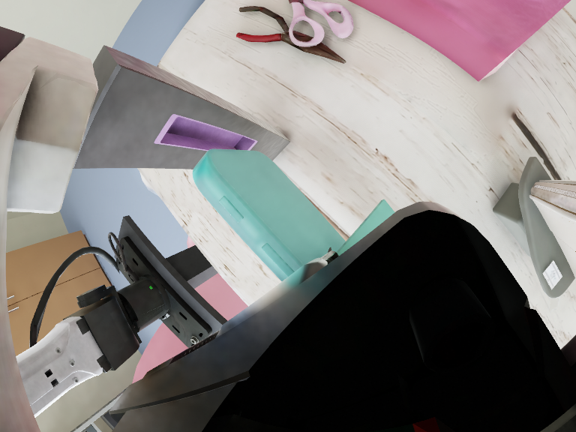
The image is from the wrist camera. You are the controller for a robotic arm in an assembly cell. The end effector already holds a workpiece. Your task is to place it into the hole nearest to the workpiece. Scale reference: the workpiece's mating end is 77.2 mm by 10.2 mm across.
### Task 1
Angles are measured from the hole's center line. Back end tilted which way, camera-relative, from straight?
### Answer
Away from the camera.

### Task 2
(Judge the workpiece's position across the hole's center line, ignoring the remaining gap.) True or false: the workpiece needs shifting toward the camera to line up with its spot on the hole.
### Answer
False

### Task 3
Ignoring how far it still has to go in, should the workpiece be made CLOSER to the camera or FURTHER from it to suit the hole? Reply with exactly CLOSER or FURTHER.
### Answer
FURTHER

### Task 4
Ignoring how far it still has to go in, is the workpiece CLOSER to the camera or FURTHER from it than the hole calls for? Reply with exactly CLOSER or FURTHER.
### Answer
CLOSER
